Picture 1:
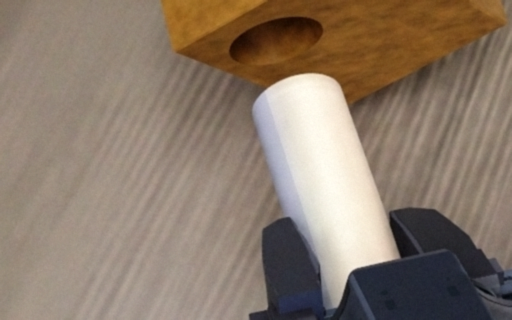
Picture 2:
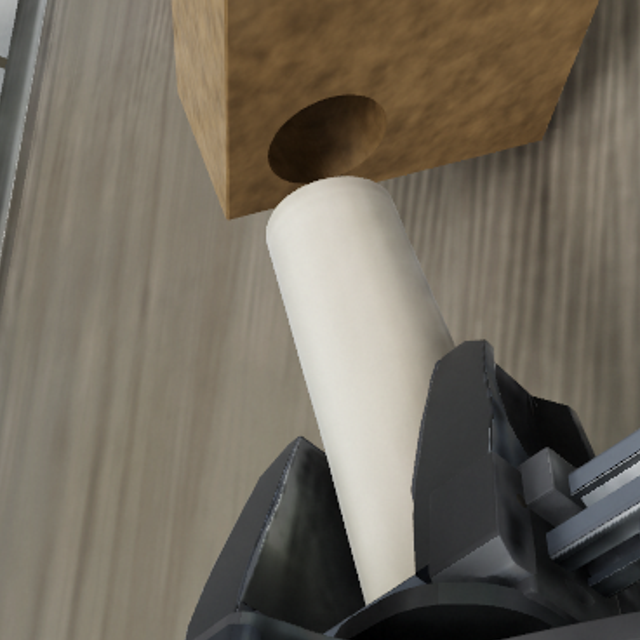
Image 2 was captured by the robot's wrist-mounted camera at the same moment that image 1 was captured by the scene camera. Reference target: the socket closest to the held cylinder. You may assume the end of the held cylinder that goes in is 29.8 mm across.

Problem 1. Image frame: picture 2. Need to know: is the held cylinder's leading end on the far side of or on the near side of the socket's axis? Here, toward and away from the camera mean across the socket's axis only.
near side
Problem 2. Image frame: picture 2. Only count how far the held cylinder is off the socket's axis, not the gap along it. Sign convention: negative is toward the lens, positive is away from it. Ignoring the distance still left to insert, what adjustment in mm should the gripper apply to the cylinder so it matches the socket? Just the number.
11.0
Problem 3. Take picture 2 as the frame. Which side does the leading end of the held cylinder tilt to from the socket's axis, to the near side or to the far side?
far side
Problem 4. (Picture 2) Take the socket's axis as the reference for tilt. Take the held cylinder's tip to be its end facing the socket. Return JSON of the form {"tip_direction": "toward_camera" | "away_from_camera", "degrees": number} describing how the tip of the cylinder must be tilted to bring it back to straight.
{"tip_direction": "toward_camera", "degrees": 9}
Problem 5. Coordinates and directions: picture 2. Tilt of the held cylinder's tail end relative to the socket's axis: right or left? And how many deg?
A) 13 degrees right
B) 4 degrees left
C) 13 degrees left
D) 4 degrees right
B
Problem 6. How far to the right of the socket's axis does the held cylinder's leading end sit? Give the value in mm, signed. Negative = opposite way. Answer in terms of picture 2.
-8.0
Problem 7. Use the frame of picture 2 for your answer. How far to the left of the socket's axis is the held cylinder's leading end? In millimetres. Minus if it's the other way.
8.0
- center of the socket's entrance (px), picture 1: [276, 41]
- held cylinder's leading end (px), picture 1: [296, 100]
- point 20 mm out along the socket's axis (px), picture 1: [290, 94]
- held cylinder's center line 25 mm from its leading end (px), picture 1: [317, 165]
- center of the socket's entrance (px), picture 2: [328, 141]
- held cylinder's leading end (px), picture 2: [330, 221]
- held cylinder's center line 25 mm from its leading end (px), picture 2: [361, 310]
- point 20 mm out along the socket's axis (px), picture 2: [358, 201]
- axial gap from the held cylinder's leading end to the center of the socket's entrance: 28.4 mm
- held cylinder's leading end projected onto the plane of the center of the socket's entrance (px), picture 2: [287, 131]
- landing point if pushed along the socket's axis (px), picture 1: [275, 23]
